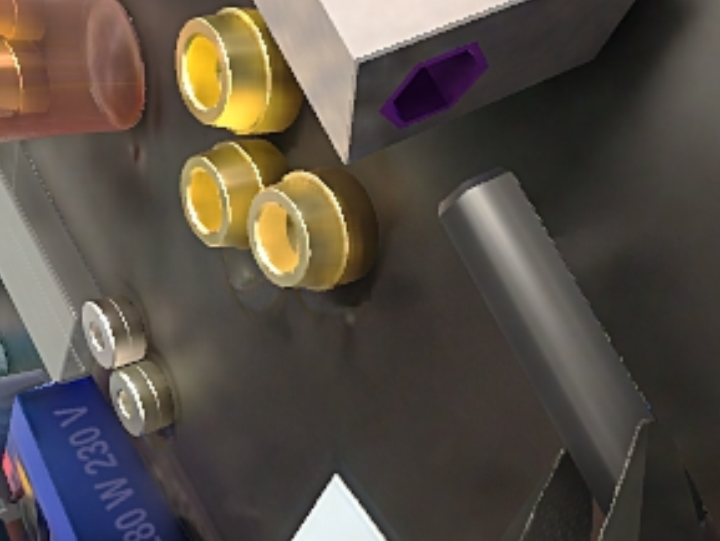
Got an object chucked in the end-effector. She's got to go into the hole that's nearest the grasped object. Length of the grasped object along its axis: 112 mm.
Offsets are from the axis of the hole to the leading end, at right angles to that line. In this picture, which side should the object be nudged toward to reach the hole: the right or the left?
It should be nudged toward the right.

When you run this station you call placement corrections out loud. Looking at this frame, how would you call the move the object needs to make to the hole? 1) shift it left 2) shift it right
2
